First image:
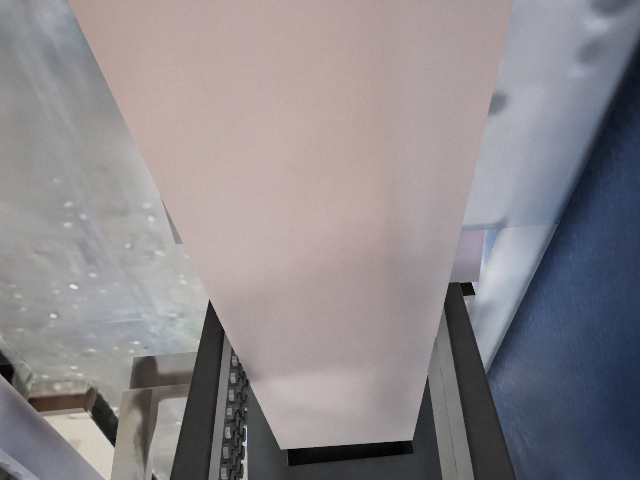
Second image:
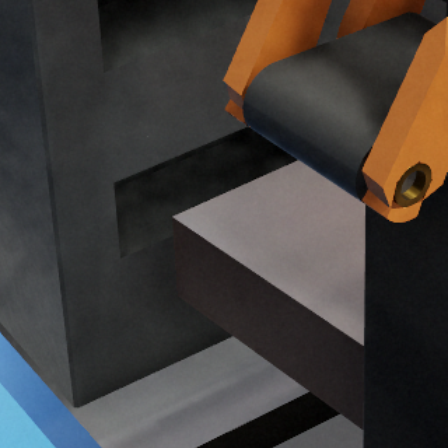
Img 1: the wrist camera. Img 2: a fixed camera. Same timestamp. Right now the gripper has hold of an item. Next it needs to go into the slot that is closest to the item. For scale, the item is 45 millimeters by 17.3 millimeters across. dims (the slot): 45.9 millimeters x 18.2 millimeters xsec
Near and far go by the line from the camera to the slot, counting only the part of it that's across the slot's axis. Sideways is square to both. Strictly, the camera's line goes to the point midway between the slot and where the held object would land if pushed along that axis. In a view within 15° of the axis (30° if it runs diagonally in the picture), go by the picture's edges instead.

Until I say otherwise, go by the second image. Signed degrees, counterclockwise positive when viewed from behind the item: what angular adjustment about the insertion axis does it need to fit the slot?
+3
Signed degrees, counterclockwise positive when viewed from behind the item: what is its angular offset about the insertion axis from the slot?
-3
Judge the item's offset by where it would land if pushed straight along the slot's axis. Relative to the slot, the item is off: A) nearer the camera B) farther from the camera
B
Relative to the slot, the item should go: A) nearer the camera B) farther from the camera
A
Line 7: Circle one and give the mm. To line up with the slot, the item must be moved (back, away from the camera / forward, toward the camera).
Forward, toward the camera, 1.0 mm
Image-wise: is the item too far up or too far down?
Too far up
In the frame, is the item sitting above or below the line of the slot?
Above
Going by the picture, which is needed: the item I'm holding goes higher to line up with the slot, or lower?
lower
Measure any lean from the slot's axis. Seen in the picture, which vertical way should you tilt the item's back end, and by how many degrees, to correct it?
Down, 7°
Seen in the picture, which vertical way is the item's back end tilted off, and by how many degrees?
Up, 7°
